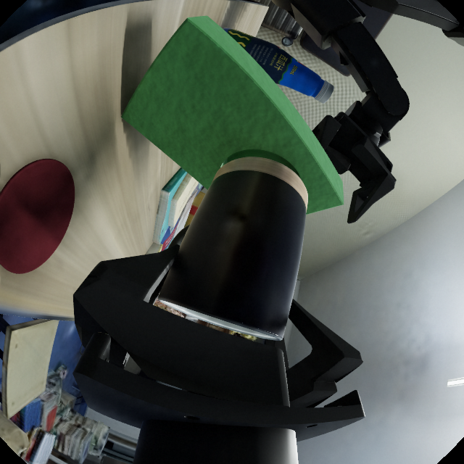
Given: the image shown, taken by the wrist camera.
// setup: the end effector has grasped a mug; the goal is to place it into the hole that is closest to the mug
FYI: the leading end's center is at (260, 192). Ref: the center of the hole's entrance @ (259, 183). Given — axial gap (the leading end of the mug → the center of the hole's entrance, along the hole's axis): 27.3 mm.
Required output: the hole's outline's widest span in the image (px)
84 px

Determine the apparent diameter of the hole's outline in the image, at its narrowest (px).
59 px

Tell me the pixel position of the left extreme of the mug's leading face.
(215, 178)

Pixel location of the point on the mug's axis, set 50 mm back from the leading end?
(243, 246)

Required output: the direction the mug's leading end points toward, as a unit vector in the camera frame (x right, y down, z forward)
[0.30, -0.83, 0.47]

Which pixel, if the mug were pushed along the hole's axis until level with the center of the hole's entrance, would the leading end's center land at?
(266, 170)

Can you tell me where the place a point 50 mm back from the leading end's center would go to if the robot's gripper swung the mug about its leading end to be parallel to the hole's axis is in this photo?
(243, 244)

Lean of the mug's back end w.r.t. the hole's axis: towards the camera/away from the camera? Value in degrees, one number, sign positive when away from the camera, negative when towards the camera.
2

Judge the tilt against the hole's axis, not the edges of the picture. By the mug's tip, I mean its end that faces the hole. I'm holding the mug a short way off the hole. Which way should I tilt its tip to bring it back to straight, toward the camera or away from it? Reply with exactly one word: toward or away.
away

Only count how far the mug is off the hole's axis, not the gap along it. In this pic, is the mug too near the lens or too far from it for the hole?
Too near

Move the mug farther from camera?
Yes
